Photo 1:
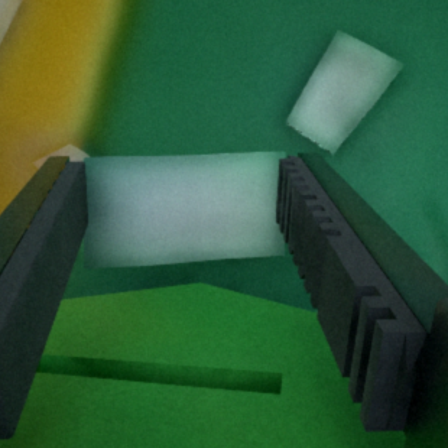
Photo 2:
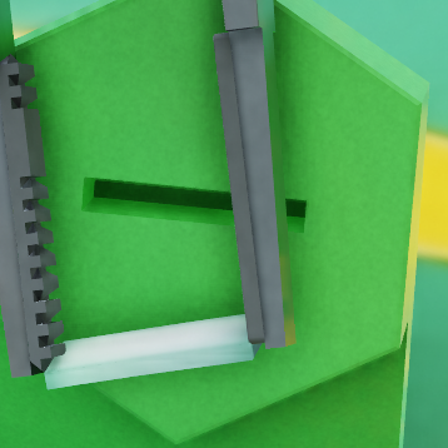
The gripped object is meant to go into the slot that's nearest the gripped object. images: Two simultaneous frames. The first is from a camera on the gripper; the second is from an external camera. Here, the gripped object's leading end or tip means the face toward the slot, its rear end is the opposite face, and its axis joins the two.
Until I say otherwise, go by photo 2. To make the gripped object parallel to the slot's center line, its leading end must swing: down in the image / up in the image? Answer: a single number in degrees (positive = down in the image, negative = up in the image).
1

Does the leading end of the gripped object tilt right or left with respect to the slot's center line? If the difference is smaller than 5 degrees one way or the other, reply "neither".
neither

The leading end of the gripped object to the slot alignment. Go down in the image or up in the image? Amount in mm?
up, 21.1 mm

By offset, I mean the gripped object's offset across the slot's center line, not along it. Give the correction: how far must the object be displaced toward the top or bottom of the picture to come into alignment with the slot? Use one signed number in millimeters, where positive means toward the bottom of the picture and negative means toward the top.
-21.1 mm

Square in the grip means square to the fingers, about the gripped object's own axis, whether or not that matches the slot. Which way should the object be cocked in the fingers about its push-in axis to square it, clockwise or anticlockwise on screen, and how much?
clockwise, 2°

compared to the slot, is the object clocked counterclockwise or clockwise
counterclockwise

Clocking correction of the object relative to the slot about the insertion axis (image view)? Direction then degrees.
CW 14 deg

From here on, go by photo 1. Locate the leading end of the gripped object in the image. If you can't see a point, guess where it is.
(184, 263)

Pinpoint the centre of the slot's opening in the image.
(149, 372)

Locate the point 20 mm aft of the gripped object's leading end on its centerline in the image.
(181, 157)

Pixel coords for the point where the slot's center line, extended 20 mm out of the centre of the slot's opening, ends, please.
(145, 250)

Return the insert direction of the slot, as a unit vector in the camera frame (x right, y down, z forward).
[0.02, 0.97, 0.22]

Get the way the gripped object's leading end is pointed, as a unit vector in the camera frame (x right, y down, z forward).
[0.03, 0.98, 0.20]

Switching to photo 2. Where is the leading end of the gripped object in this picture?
(168, 332)

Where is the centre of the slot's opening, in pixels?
(193, 205)

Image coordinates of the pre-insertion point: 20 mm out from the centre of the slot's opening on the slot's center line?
(177, 229)

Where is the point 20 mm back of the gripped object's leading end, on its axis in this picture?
(151, 364)

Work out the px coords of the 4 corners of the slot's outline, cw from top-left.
(83, 176), (306, 199), (303, 234), (81, 211)

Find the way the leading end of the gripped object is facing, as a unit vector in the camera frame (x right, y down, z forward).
[0.08, -0.22, 0.97]

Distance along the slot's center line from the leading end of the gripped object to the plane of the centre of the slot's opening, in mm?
11.9 mm

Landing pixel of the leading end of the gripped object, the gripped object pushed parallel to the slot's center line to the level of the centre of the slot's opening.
(177, 316)

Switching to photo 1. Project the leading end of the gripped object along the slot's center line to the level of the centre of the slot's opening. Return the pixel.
(185, 321)

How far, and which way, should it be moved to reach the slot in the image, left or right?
6.6 mm left

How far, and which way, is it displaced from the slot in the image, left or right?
6.6 mm right
